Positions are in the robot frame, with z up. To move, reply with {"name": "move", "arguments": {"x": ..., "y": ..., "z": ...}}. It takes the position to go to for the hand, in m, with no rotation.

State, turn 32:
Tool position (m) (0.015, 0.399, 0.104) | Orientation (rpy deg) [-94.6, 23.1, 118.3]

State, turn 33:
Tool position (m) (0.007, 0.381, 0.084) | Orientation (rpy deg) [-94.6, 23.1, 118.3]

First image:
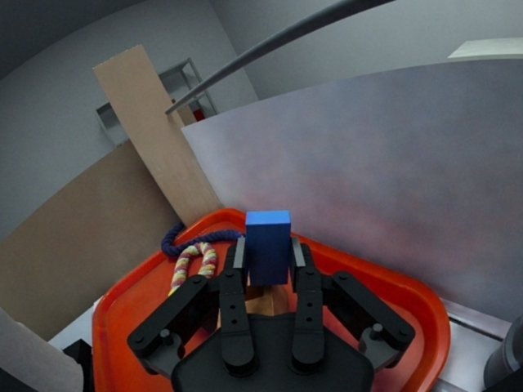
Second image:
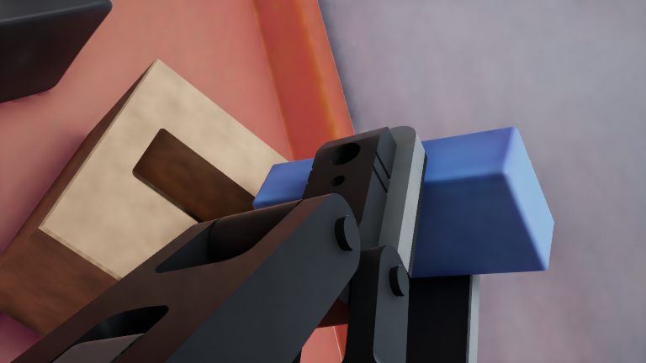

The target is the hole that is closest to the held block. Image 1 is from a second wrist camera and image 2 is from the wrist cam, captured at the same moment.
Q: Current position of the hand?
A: (0.007, 0.381, 0.084)
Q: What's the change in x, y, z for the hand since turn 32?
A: (-0.008, -0.018, -0.020)
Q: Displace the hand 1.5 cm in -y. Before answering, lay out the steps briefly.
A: Now at (0.007, 0.381, 0.084)
Move by (0.000, -0.015, 0.000)
x: 0.007 + 0.000 = 0.007
y: 0.381 - 0.015 = 0.366
z: 0.084 + 0.000 = 0.084
Answer: {"name": "move", "arguments": {"x": 0.007, "y": 0.366, "z": 0.084}}
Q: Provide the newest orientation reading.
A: [-94.6, 23.1, 118.3]
